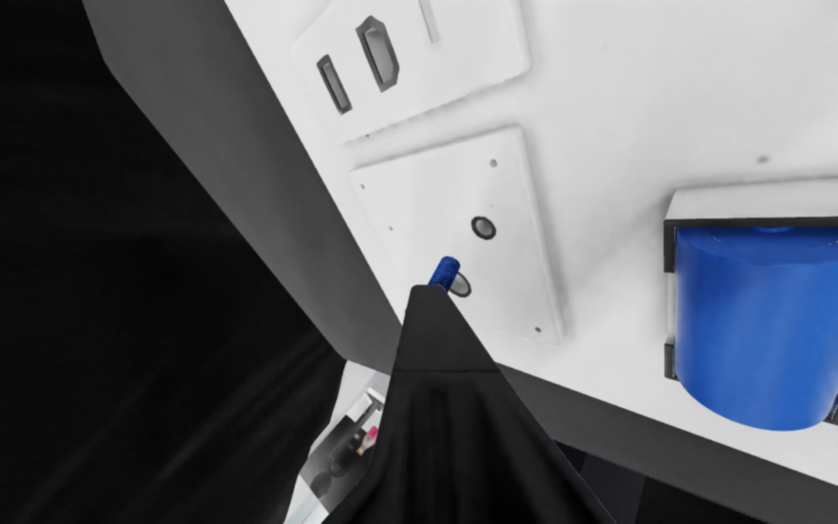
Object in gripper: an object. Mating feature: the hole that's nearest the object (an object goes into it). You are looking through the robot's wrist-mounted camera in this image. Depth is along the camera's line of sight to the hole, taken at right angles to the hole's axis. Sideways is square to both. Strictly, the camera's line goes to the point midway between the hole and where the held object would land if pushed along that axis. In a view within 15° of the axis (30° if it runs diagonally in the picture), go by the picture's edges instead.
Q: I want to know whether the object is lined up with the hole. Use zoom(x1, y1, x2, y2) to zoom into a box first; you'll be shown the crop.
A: zoom(400, 190, 520, 310)
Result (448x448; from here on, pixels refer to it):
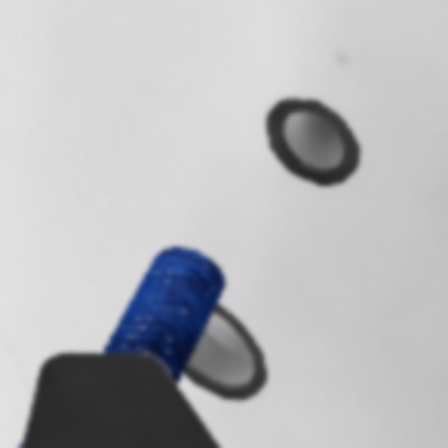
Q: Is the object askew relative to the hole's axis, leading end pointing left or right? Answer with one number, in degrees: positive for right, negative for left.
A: -12.5
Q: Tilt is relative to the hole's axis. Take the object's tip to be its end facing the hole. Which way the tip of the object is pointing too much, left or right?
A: It points too much to the left.
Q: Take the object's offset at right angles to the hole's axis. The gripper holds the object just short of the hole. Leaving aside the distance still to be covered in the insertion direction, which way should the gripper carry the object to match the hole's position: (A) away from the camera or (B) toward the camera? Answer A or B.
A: A
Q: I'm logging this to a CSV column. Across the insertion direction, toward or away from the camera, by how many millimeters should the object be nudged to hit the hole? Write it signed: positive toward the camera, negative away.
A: -2.7
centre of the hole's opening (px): (311, 142)
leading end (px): (190, 271)
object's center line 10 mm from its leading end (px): (153, 338)
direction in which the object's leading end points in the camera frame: [0.44, -0.70, 0.57]
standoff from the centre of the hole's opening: 29.2 mm
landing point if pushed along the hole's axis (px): (325, 133)
